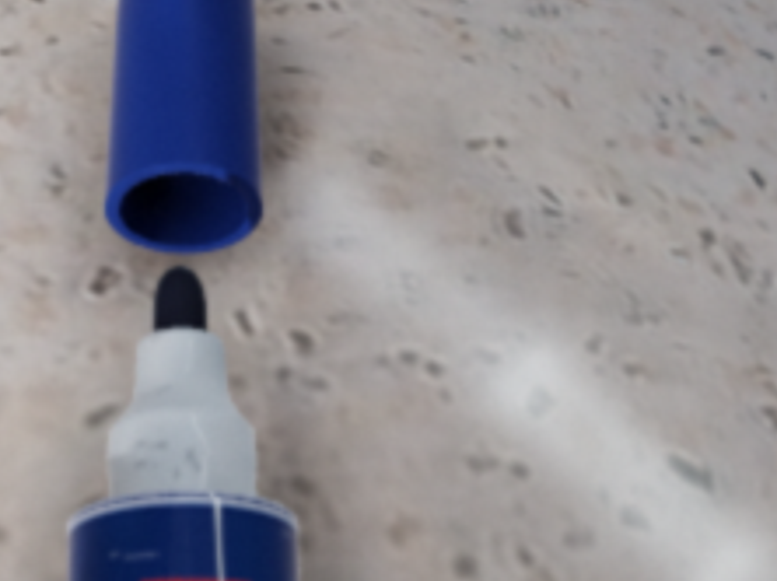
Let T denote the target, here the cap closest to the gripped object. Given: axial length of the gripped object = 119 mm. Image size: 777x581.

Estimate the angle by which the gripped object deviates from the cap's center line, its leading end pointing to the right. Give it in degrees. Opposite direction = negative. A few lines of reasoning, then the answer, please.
Leading end at (179, 268)
20 mm back along its center line: (182, 481)
If it were straight, that would be at (177, 475)
The difference has a component of 5.0 px to the right
At about 12.43 px/mm, that's 5.0 / 12.43 = 0.4 mm
Its back end leans asin(0.4 / 20) = 1° that way, so its leading end points to the left
So: -1
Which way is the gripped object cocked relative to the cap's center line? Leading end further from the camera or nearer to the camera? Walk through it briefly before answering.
Leading end at (179, 268)
20 mm back along its center line: (182, 481)
If it were straight, that would be at (177, 475)
The difference has a component of 6.4 px further from the camera
At about 4.82 px/mm, that's 6.4 / 4.82 = 1.3 mm
Its back end leans asin(1.3 / 20) = 4° that way, so its leading end points nearer to the camera
So: Nearer
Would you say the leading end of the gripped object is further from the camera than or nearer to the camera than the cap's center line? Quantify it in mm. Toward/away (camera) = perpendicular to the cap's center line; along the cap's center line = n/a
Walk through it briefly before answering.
Leading end at (179, 268), cap at (183, 211)
Gap along the axis ≈ 12.3 mm
Pushed straight in, it lands at (180, 160)
Its miss has a component of 51.0 px nearer to the camera
Scale that way ≈ 6.22 px/mm
Offset = 51.0 / 6.22 = 8.2 mm
So: Nearer, 8.2 mm
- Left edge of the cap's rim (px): (119, 211)
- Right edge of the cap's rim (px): (247, 213)
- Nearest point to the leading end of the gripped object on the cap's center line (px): (182, 315)
